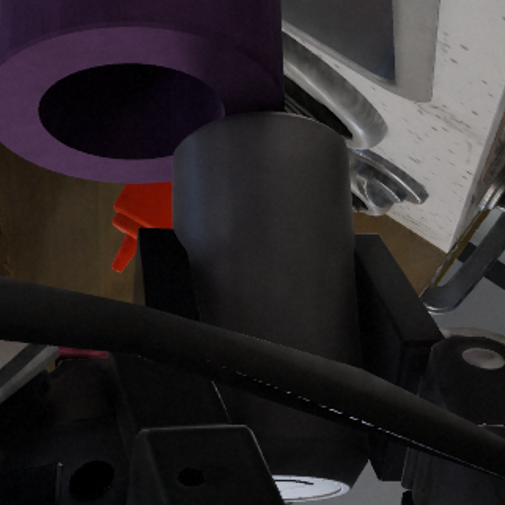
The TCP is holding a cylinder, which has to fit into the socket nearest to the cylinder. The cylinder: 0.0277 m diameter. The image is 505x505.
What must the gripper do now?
Shift the cylinder 20 mm left and 9 mm towards the camera. Then guide it straight in.
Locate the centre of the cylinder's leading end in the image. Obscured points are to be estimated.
(258, 148)
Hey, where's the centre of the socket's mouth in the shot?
(131, 115)
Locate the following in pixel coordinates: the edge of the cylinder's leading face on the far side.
(254, 185)
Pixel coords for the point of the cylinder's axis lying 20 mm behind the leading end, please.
(263, 264)
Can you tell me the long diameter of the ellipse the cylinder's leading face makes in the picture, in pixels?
171
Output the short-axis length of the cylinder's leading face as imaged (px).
80
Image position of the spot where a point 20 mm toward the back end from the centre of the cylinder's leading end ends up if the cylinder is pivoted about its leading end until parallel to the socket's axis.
(262, 264)
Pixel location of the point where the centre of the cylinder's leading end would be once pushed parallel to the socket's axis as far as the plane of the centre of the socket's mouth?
(258, 141)
